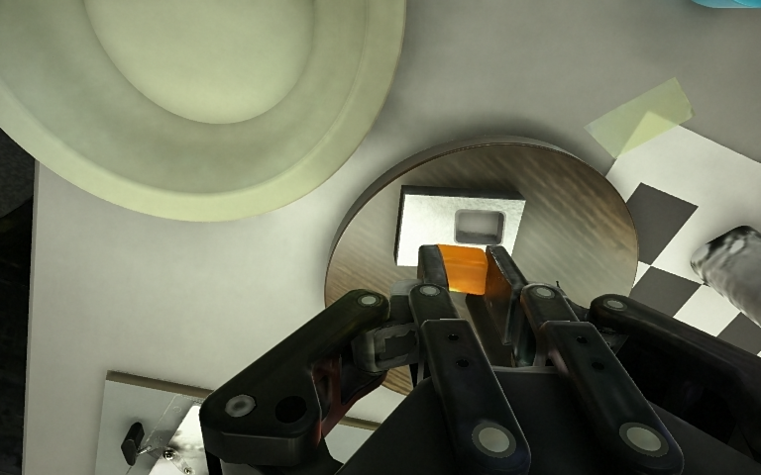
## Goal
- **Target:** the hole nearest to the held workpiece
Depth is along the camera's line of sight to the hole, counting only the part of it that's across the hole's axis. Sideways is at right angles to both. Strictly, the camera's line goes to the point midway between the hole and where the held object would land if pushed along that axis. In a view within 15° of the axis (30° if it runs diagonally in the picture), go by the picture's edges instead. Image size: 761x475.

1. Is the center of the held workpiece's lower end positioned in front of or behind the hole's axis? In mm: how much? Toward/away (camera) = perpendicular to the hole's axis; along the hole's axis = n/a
8.1 mm in front
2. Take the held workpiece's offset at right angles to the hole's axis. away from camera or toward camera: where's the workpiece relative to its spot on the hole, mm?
toward camera, 8.1 mm
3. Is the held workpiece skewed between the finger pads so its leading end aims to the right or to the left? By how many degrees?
5 deg right
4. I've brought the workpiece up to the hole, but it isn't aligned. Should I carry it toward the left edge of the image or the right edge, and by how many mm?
The right edge, 14.8 mm
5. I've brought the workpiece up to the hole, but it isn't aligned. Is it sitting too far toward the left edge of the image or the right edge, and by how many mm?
The left edge, 14.8 mm
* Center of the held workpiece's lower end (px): (457, 260)
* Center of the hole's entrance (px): (479, 228)
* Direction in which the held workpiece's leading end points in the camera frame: [0.09, -0.52, 0.85]
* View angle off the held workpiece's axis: 34 deg
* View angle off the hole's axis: 32 deg
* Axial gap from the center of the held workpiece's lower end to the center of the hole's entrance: 27.6 mm
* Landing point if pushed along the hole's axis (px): (444, 229)
